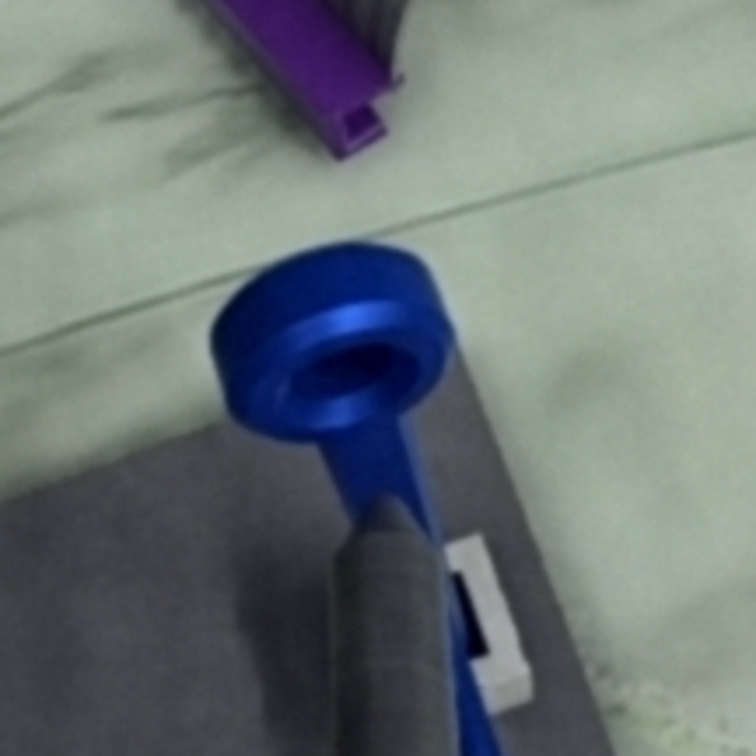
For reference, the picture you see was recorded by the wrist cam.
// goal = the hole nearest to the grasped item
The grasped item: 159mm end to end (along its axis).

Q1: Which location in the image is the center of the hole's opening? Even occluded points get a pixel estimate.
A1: (347, 388)

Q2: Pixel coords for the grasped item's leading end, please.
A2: (383, 505)

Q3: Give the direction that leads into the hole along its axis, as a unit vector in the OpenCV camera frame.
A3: [-0.29, -0.89, 0.35]

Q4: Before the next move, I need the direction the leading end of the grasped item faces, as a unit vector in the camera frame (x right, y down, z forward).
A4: [-0.02, -0.77, 0.64]

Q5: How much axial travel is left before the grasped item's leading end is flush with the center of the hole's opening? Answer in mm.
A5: 15.5 mm

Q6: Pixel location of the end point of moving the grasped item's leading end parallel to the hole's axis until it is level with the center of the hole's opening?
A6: (343, 388)

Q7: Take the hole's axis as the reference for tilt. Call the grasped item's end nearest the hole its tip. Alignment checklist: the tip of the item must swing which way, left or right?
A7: left

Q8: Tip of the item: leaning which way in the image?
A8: Right

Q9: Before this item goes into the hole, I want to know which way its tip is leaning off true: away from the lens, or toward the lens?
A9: Away from the lens

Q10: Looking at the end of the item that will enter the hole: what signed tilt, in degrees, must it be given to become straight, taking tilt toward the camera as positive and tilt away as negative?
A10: 21°

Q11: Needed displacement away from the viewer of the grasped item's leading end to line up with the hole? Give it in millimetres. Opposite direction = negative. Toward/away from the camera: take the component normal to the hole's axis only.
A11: 0.3

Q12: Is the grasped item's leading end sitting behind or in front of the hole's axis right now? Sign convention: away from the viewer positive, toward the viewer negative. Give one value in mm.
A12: -0.3
